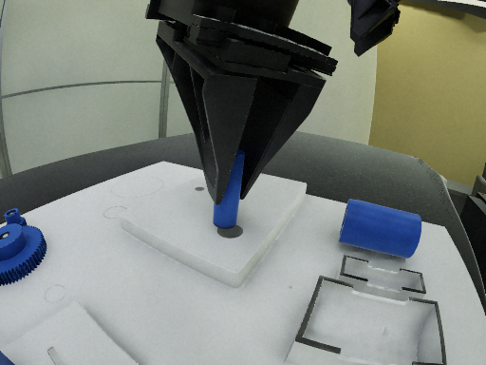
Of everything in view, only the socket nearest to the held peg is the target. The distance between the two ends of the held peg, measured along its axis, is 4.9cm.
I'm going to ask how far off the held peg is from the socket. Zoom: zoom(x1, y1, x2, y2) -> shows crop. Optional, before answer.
zoom(180, 170, 280, 270)
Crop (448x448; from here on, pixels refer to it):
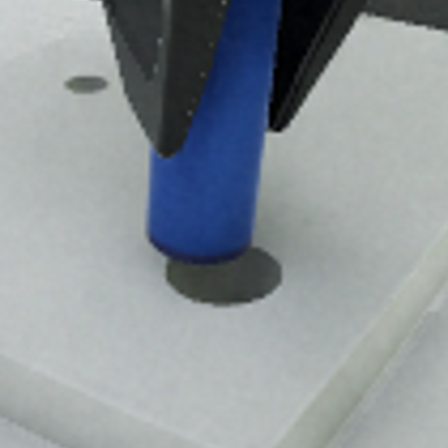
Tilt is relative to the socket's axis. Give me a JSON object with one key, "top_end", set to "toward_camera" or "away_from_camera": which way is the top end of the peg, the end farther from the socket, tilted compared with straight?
{"top_end": "toward_camera"}
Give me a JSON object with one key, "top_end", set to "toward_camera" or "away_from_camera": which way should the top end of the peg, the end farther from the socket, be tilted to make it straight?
{"top_end": "away_from_camera"}
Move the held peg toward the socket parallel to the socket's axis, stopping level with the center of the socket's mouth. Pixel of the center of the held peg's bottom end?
(199, 246)
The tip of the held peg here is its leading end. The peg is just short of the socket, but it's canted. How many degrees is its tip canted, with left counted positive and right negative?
+3.1°
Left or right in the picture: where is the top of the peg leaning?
Right
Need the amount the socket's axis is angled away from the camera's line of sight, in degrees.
56.4
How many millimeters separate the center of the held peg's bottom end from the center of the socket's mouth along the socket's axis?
2 mm
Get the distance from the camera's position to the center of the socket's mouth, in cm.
14.7 cm
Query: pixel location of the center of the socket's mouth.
(223, 271)
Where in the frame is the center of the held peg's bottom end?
(199, 235)
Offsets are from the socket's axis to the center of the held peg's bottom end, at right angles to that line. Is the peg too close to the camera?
No.
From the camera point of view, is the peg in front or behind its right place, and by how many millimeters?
Behind, 7 mm
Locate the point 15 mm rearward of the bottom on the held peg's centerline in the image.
(206, 149)
